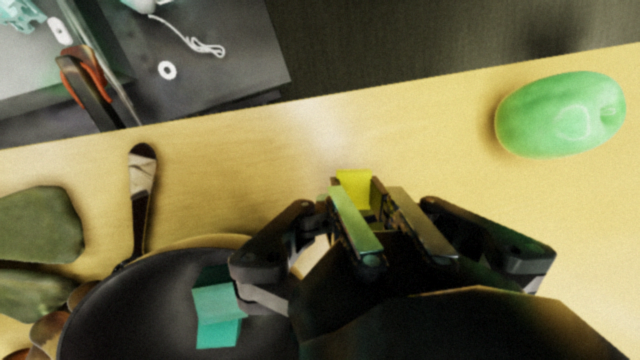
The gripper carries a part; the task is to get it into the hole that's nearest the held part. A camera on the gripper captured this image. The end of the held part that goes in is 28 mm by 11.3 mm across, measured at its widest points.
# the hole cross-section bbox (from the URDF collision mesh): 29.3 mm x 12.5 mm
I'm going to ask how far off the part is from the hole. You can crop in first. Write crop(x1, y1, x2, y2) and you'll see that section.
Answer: crop(290, 150, 410, 270)
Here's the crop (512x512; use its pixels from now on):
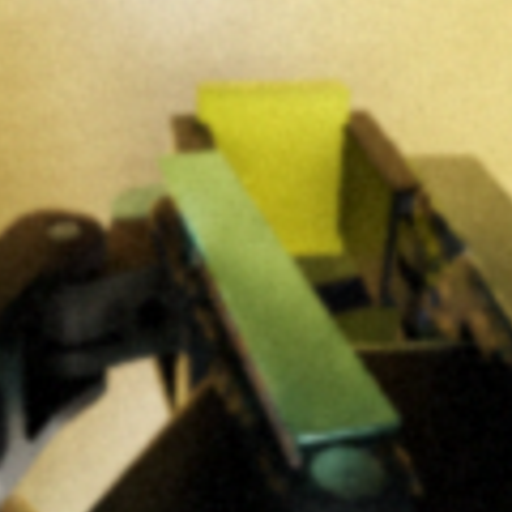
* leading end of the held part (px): [266, 246]
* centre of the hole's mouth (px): [356, 292]
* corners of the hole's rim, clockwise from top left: [277, 295], [410, 265], [438, 289], [297, 322]
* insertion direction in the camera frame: [0.18, 0.95, 0.25]
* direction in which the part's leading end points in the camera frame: [0.01, 0.98, 0.20]
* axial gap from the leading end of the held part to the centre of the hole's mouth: 13 mm
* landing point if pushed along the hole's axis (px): [275, 307]
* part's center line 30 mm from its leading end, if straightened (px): [244, 101]

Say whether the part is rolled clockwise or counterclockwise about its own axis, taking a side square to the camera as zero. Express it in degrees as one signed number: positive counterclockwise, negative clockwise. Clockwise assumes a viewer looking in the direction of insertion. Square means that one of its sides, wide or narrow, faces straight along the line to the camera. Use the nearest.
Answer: 6

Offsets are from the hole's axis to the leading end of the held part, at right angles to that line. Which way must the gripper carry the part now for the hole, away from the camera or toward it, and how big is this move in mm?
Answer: Away from the camera, 3 mm.

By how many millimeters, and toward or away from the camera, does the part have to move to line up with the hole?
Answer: 3 mm away from the camera.

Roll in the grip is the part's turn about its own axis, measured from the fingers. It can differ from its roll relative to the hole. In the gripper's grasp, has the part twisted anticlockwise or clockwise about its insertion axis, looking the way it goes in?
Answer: Clockwise

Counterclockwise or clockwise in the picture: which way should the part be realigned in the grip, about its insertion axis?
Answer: counterclockwise

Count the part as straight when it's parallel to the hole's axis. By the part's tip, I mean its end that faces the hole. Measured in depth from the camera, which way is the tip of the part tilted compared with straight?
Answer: Toward the camera

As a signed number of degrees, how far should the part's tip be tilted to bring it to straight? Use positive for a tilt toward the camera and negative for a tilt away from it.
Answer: -5°

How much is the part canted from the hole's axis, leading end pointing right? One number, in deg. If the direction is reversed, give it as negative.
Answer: -9

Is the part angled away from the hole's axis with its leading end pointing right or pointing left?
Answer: left

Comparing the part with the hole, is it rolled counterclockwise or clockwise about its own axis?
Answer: clockwise

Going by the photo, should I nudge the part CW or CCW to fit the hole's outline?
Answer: Nudge it 11° CCW.
